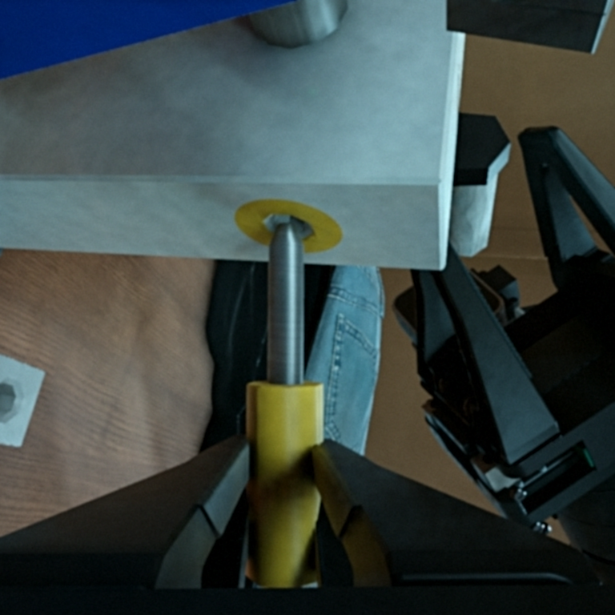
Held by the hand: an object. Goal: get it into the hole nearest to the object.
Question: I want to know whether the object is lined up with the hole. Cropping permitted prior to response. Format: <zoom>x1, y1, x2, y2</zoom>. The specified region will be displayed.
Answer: <zoom>190, 190, 390, 390</zoom>
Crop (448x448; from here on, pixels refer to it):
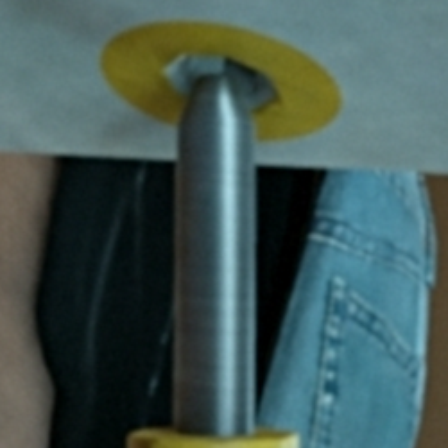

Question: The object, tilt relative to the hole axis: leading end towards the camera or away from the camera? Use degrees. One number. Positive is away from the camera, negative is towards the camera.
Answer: -15

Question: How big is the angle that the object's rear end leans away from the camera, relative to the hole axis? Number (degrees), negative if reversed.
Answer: 15

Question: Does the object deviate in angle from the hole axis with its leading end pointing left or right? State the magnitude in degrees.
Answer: Left, 10°

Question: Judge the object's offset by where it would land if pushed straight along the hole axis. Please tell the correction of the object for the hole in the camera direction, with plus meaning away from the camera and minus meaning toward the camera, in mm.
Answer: +4.6 mm

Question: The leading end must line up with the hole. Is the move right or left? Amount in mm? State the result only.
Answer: Right, 0.6 mm

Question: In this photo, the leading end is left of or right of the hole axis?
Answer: Left

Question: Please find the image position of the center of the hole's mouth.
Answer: (220, 85)

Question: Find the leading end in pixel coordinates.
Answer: (216, 76)

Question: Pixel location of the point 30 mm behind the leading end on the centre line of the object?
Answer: (214, 371)

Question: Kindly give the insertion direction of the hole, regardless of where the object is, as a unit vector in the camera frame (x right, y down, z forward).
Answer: [0.16, -0.93, 0.32]

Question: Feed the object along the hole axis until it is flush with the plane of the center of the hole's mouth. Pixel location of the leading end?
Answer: (218, 64)
